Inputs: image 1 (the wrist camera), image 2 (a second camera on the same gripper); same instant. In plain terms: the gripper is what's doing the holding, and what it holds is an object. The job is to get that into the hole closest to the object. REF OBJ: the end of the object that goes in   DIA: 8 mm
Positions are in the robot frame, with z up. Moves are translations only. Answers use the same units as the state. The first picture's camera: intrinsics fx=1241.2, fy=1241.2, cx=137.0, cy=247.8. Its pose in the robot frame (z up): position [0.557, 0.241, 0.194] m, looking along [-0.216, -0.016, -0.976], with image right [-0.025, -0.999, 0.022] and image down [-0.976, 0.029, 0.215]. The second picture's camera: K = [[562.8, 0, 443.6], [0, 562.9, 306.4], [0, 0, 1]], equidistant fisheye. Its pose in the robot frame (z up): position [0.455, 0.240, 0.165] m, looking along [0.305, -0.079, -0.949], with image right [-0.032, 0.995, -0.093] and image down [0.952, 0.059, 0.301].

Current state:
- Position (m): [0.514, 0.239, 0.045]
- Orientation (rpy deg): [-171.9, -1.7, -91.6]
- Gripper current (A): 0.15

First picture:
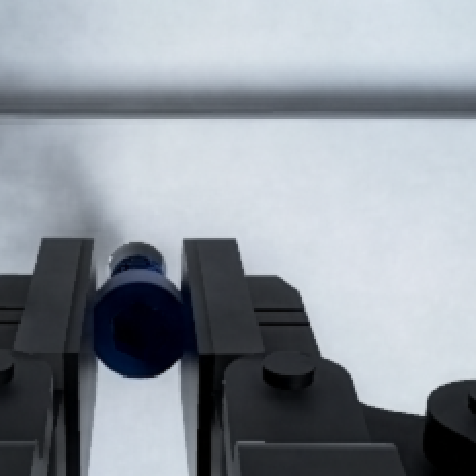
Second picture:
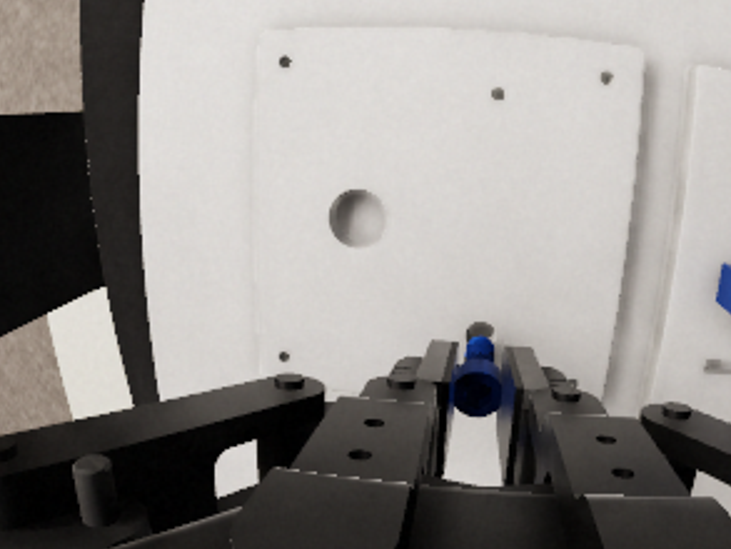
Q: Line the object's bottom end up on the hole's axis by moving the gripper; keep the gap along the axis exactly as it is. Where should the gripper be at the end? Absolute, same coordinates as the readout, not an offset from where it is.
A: [0.514, 0.239, 0.045]
